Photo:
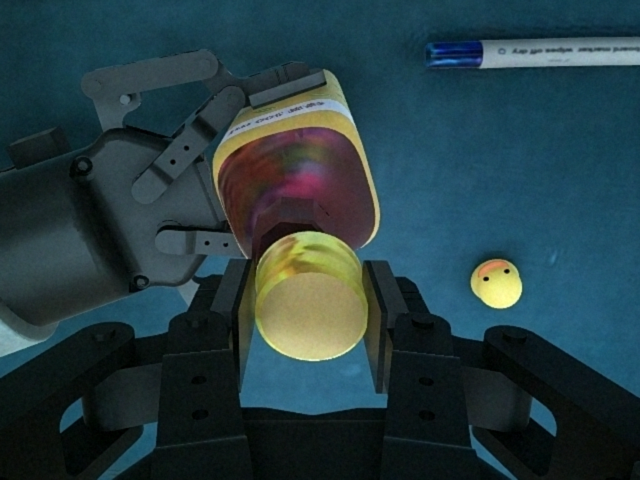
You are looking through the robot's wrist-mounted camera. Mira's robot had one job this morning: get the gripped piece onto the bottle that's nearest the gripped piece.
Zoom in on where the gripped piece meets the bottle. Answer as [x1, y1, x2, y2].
[200, 160, 430, 390]
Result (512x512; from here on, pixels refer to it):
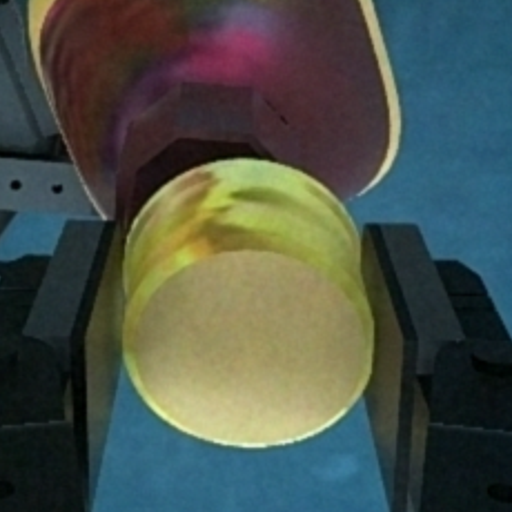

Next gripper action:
Shift the gripped piece 5 mm left and 6 mm toward the camera. Then guide it straight on.
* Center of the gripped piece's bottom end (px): (243, 265)
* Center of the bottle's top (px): (206, 215)
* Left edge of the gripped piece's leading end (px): (124, 263)
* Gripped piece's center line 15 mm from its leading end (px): (245, 319)
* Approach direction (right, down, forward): [-0.02, -0.41, 0.91]
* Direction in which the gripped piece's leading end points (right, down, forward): [-0.03, -0.40, 0.92]
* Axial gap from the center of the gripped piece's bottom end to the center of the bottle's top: 3 mm
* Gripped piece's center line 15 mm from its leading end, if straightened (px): (243, 320)
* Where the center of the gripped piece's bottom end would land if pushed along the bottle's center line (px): (243, 254)
